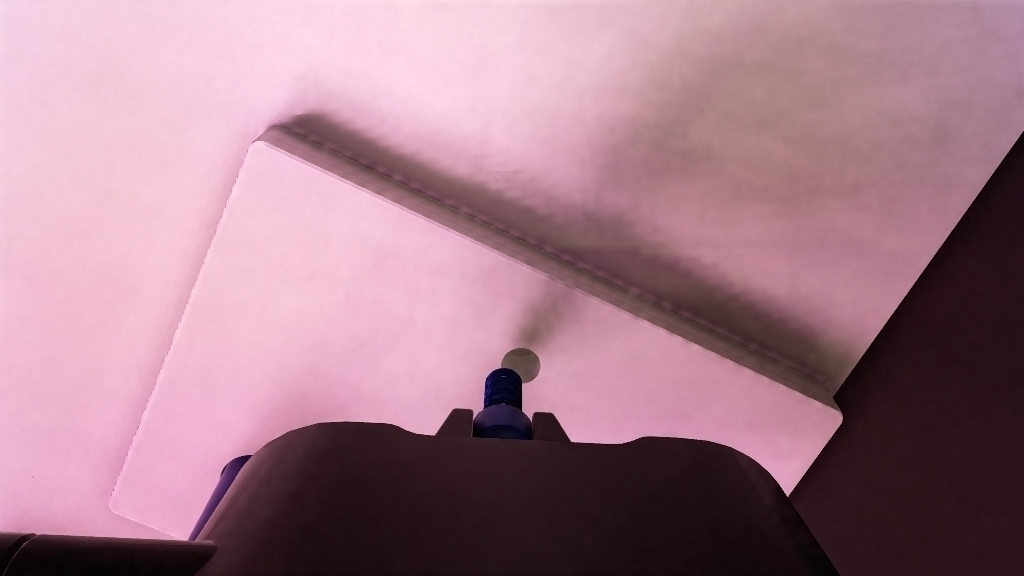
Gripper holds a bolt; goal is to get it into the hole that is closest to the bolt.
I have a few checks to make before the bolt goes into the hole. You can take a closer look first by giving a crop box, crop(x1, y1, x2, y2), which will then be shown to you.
crop(420, 340, 570, 490)
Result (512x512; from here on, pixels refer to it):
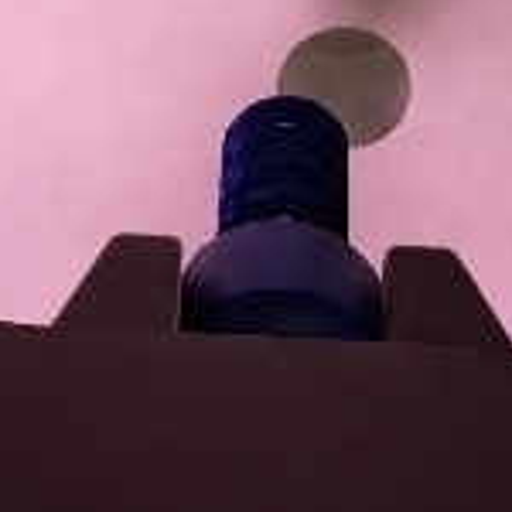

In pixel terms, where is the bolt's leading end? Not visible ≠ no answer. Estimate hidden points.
(285, 146)

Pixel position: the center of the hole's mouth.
(344, 89)

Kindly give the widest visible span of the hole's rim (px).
133 px

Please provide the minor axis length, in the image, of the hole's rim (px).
118 px

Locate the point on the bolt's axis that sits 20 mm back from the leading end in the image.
(277, 306)

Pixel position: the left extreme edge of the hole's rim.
(278, 88)

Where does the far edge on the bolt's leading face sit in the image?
(284, 203)

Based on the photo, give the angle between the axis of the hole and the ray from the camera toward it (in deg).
26.9 deg

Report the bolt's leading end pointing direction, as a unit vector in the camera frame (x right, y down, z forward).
[0.02, -0.38, 0.93]

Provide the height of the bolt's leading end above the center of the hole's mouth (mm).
9 mm

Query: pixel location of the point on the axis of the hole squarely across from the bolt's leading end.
(345, 148)

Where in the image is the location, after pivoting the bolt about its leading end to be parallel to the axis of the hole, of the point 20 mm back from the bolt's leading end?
(280, 305)

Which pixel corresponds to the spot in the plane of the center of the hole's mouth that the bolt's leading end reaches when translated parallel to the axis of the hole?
(287, 87)

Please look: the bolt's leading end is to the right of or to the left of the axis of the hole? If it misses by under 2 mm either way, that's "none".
left

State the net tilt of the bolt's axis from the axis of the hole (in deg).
0.6 deg

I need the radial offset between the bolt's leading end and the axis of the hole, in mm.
4 mm
